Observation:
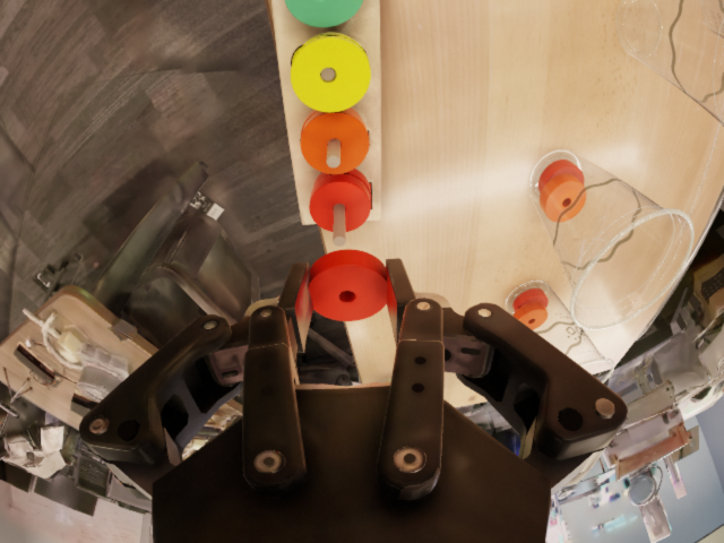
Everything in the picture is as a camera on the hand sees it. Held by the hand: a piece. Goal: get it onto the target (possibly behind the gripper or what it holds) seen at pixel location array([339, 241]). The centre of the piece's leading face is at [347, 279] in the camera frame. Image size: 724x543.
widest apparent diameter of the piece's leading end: 80 px
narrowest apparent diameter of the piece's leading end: 57 px
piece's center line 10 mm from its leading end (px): [348, 295]
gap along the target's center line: 30 mm
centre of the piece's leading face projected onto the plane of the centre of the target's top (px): [346, 239]

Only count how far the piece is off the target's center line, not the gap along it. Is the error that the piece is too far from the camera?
No

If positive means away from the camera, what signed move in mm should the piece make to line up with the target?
+2 mm
